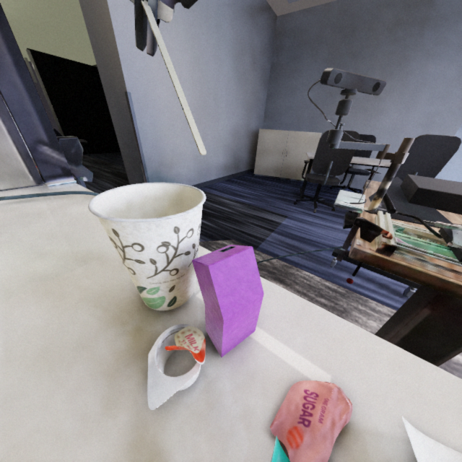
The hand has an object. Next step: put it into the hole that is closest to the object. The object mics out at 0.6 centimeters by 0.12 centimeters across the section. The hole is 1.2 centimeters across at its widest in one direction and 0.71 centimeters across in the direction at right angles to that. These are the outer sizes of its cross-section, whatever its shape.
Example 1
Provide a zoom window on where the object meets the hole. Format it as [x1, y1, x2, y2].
[130, 90, 310, 270]
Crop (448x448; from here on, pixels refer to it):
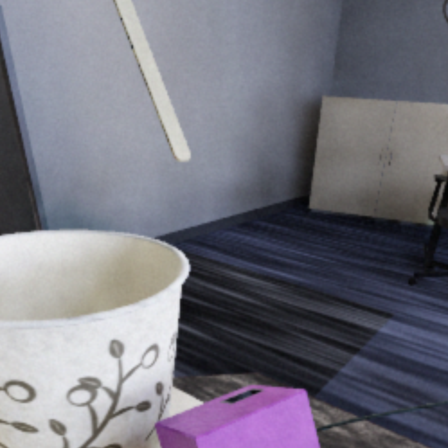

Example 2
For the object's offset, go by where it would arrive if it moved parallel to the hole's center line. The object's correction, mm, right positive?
-1 mm

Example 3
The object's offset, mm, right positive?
1 mm

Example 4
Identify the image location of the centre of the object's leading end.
(184, 160)

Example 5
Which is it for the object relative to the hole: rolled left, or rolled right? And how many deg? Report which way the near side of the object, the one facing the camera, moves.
Unclear from this view: somewhere between 20.0° left and 25.0° right. I'd look again from closer, or from another side.

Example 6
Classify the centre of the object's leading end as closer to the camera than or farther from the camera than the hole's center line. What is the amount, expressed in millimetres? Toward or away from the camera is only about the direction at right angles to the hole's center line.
Hard to tell from this view: somewhere between 4 mm closer and 8 mm farther. I'd look again from closer, or from another side.

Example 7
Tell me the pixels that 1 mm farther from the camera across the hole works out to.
0.7

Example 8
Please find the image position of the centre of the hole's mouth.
(242, 395)

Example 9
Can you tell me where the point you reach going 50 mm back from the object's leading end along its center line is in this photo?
(129, 18)

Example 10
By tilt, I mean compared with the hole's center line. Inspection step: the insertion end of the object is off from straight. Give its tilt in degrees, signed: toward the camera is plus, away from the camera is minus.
9.4°

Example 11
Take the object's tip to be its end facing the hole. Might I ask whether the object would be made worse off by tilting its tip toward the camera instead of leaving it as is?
Yes

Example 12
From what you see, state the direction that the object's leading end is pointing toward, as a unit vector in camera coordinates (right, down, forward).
[0.36, 0.93, -0.03]

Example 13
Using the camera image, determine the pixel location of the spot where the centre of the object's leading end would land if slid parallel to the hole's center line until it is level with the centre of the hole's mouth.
(245, 394)

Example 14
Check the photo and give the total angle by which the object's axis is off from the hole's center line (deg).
11.4°
